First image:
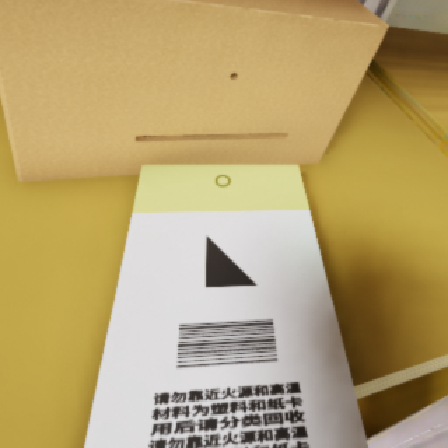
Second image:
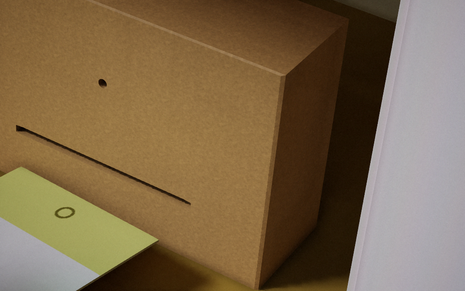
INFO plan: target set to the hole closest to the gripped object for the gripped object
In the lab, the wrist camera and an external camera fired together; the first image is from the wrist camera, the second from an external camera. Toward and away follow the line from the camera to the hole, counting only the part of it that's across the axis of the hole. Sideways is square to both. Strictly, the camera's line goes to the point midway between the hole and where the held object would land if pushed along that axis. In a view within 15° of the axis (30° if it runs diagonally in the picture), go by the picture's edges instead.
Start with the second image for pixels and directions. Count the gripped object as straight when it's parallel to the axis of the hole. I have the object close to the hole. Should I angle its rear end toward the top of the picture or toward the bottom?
Bottom
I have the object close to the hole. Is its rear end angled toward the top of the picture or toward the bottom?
Top
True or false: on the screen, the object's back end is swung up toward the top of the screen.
True
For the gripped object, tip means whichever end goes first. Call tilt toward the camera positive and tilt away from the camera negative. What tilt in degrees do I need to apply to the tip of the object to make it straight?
-9°
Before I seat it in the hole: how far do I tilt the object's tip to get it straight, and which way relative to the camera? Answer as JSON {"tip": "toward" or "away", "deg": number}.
{"tip": "away", "deg": 9}
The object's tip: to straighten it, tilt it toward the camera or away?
Away, by 9°.
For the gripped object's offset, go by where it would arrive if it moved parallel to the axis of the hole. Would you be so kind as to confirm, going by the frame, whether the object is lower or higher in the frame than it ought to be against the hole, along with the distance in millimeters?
Lower, 7 mm
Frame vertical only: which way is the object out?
Toward the bottom
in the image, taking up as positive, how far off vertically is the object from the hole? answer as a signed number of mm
-7 mm
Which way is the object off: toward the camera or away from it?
Away from the camera, 6 mm.
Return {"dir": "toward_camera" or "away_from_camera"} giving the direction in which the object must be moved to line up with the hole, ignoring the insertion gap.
{"dir": "toward_camera"}
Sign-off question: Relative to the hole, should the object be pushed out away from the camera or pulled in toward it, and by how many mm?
In toward the camera, 6 mm
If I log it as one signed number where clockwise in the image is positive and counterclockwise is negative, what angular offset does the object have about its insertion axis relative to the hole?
-9°
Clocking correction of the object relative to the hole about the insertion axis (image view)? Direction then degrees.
CW 9 deg
